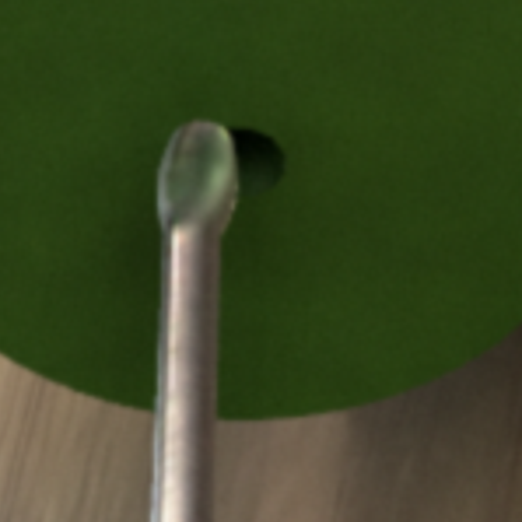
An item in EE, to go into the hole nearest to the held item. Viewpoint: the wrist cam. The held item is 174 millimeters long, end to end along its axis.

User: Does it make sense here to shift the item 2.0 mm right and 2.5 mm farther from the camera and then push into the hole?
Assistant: No. Swing the item's tail end 8 degrees closer to the camera, pivoting on its leading end. Then make that move, and slide it straight in.
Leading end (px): (200, 139)
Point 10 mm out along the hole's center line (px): (235, 292)
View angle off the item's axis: 49 degrees
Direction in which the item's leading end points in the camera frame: [0.00, -0.75, 0.66]
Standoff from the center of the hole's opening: 1.0 mm
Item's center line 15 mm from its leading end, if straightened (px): (192, 338)
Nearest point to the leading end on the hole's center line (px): (238, 175)
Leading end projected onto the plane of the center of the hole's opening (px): (201, 127)
